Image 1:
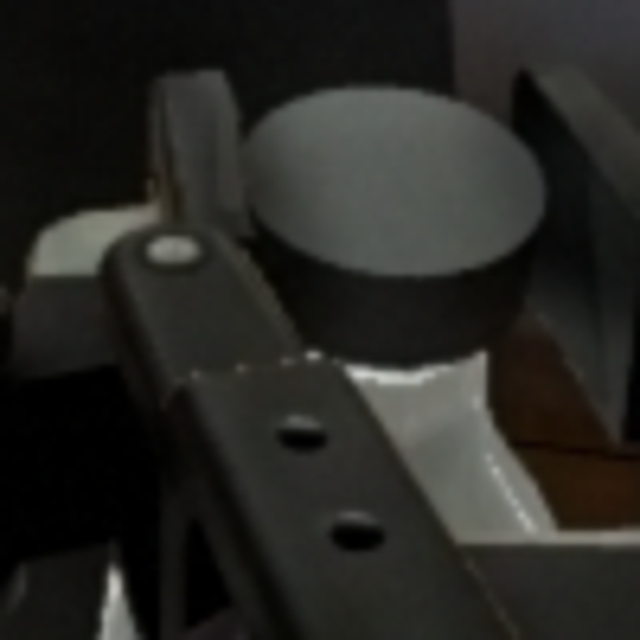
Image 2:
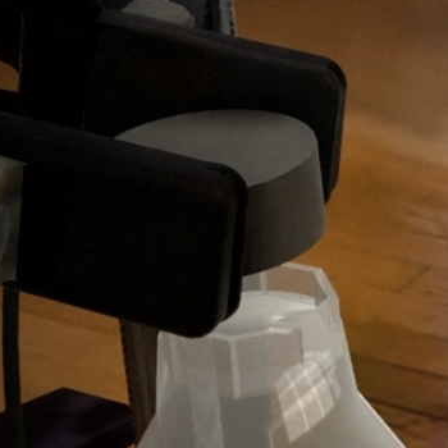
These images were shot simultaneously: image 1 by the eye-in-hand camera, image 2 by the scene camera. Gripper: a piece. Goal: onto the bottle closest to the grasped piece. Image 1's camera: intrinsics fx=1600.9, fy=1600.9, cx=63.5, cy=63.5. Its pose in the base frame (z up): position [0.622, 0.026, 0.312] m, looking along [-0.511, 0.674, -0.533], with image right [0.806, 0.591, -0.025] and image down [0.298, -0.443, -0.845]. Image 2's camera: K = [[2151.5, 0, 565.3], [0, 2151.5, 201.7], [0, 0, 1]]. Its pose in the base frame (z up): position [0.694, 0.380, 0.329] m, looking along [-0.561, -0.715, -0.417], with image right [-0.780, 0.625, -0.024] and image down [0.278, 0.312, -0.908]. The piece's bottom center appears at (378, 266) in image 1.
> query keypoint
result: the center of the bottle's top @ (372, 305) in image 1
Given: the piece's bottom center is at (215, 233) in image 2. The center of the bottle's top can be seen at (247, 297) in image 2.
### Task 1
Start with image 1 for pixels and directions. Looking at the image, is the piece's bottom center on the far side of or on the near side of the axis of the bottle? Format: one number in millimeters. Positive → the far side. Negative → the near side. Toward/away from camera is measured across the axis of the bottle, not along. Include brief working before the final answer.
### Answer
Image 1: bottom at (378, 266), bottle at (372, 305)
Image 2: bottom at (215, 233), bottle at (247, 297)
Let g be the gap along the axis, d the offset away from image 1's camera, and s the offset to the right in image 1
s ≈ 0.2 mm
In image 1 it looks 4.1 mm out along the axis: 0.76 g + 0.65 d = 4.1
In image 2 it looks 8.9 mm out along the axis: 0.89 g - 0.28 d - 0.35 s = 8.9
Solving: g = 8.8 mm, d = -4.0 mm
Final answer: -4.0

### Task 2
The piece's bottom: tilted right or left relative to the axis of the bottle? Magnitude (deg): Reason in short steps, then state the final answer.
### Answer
Bottom at (378, 266)
10 mm back along its center line: (387, 189)
If it were straight, that would be at (386, 187)
The difference has a component of 0.9 px right
At about 10.34 px/mm, that's 0.9 / 10.34 = 0.1 mm
Its back end leans asin(0.1 / 10) = 1° that way, so its bottom points left
Final answer: Left, 1°

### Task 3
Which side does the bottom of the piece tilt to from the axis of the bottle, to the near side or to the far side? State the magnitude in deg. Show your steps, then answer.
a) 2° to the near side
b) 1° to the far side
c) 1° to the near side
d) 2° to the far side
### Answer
Bottom at (378, 266)
10 mm back along its center line: (387, 189)
If it were straight, that would be at (386, 187)
The difference has a component of 2.2 px to the near side
At about 5.99 px/mm, that's 2.2 / 5.99 = 0.4 mm
Its back end leans asin(0.4 / 10) = 2° that way, so its bottom points to the far side
Final answer: d

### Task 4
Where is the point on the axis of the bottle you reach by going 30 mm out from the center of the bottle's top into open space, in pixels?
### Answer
(396, 69)

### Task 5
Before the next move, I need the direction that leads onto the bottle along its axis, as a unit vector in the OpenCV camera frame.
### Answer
[0.03, 0.85, 0.53]

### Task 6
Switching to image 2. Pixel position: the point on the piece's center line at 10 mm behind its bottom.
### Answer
(206, 165)

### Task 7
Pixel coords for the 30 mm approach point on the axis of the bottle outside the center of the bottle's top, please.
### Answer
(227, 90)

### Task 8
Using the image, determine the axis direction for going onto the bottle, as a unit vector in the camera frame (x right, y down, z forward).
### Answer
[0.02, 0.91, 0.42]

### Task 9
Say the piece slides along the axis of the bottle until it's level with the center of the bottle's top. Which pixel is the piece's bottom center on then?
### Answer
(221, 292)

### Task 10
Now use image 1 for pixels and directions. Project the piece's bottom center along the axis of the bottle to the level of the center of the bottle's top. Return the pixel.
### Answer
(372, 331)

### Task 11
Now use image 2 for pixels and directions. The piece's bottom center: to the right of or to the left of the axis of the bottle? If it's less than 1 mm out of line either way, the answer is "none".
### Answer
Left

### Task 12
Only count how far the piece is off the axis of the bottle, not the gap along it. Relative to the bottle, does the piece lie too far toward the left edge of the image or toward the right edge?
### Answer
It lies too far toward the left edge.
